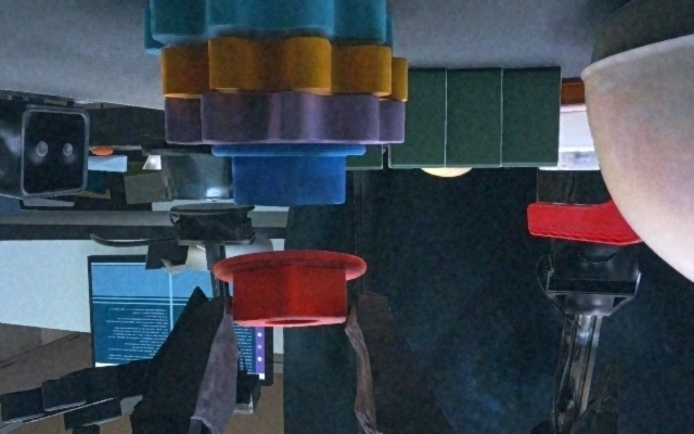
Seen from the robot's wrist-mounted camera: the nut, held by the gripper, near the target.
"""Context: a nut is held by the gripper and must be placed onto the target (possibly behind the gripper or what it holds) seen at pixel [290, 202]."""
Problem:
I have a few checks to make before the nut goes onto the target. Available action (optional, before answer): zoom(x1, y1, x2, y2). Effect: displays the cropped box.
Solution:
zoom(170, 150, 380, 360)
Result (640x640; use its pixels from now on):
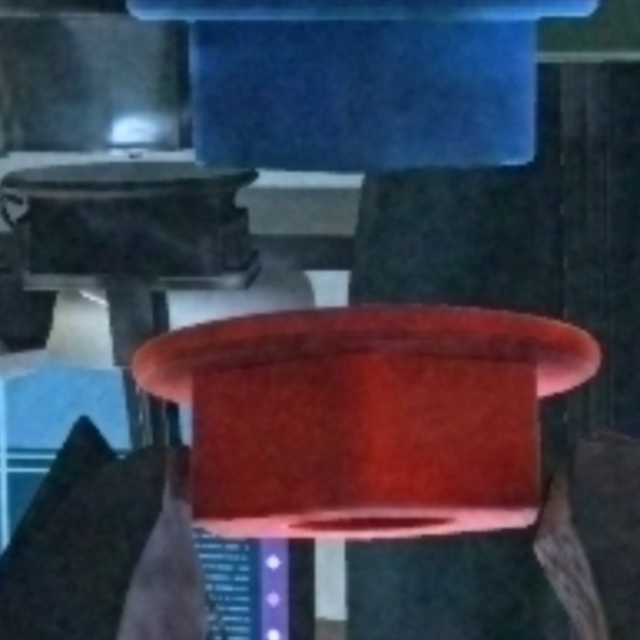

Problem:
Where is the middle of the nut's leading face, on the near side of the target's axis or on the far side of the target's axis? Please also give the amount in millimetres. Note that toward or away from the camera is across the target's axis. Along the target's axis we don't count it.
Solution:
Unclear from this view: probably between 11.0 mm to the near side and 3.0 mm to the far side. A closer look or another angle would help.

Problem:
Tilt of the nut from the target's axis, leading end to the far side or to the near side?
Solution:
Far side

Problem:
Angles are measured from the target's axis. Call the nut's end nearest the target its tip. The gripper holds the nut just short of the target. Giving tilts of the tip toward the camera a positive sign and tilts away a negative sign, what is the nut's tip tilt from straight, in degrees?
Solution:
-21°
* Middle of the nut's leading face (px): (369, 349)
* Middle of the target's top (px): (367, 158)
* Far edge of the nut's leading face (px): (370, 386)
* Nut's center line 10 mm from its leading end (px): (371, 483)
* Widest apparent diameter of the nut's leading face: 468 px
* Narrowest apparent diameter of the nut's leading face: 85 px
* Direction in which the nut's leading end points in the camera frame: [-0.04, -0.96, 0.26]
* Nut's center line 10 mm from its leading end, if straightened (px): (372, 479)
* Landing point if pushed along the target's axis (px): (365, 160)
